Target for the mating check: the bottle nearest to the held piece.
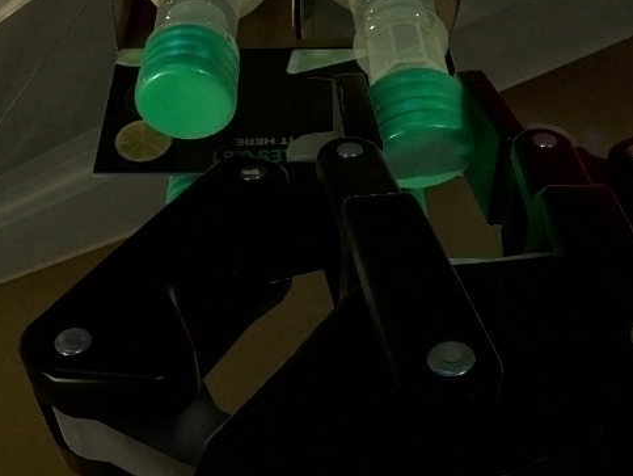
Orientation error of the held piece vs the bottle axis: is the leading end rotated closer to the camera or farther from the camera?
closer
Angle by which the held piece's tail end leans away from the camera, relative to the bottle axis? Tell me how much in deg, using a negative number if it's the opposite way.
6.9
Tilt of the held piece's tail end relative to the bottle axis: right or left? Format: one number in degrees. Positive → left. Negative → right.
1.0
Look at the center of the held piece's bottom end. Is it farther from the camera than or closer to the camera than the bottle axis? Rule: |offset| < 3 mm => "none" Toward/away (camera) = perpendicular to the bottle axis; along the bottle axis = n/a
none
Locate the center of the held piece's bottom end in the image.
[412, 101]
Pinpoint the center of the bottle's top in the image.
[409, 87]
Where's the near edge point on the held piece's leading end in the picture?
[405, 66]
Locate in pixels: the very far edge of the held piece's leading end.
[418, 131]
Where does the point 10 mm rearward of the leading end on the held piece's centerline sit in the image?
[417, 134]
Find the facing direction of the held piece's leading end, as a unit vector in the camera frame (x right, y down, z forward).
[0.00, -0.79, 0.61]
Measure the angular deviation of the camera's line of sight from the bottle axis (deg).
43.6
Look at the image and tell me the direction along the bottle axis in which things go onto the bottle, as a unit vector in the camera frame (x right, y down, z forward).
[0.02, -0.71, 0.70]
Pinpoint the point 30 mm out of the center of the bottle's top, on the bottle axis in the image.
[427, 181]
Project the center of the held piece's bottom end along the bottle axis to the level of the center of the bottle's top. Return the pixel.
[409, 88]
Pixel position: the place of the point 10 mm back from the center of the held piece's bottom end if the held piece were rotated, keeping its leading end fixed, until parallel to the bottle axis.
[417, 131]
